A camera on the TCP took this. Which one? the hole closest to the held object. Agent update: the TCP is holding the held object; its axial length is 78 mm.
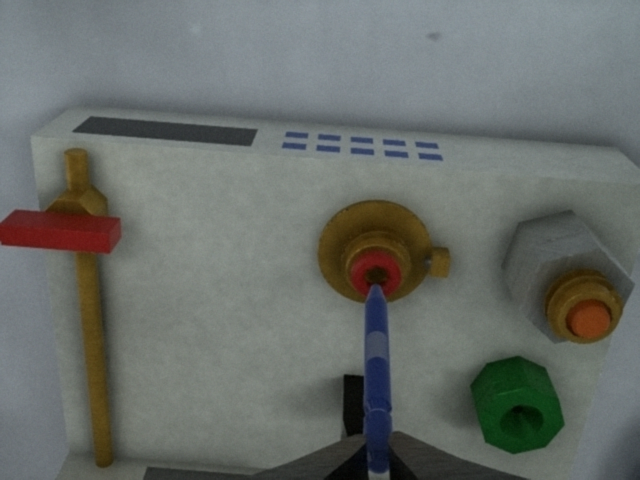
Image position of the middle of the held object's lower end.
[375, 287]
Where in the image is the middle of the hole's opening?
[376, 279]
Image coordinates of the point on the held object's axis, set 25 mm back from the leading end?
[376, 333]
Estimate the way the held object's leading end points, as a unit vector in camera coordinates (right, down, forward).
[0.06, -0.51, 0.86]
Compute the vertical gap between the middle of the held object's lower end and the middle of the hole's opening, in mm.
8.3 mm
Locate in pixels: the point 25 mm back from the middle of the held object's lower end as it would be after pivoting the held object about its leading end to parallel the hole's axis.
[378, 327]
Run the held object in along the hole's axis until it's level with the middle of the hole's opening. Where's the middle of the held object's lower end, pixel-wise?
[375, 276]
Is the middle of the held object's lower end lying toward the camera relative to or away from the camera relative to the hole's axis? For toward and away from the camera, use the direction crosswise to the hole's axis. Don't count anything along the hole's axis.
Toward
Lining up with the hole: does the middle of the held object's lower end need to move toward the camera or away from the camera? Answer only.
Away
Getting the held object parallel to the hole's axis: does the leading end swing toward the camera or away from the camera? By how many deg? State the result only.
Away, 5°
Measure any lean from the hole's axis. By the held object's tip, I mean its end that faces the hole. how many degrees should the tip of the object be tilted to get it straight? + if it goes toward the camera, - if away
-5°
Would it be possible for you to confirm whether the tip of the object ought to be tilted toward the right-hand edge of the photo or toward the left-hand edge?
It ought to be tilted toward the left-hand edge.
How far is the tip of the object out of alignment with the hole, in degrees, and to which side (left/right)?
2 degrees, right
